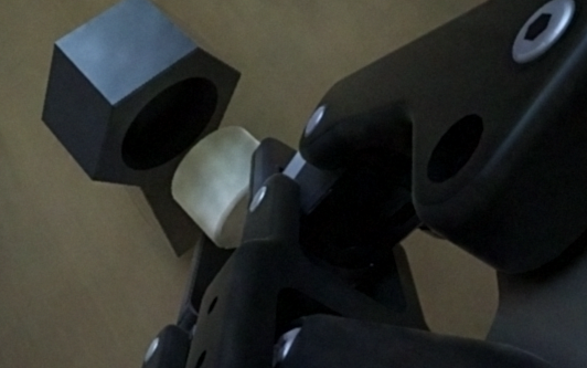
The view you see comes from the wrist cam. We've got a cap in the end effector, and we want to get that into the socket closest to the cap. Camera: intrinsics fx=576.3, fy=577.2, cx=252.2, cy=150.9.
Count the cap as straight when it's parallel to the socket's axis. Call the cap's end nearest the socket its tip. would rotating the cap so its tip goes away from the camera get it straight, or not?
no

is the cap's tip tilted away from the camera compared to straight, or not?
yes

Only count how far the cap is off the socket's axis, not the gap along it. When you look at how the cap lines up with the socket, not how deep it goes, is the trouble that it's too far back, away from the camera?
Yes

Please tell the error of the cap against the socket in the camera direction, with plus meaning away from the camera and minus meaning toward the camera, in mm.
+13.0 mm
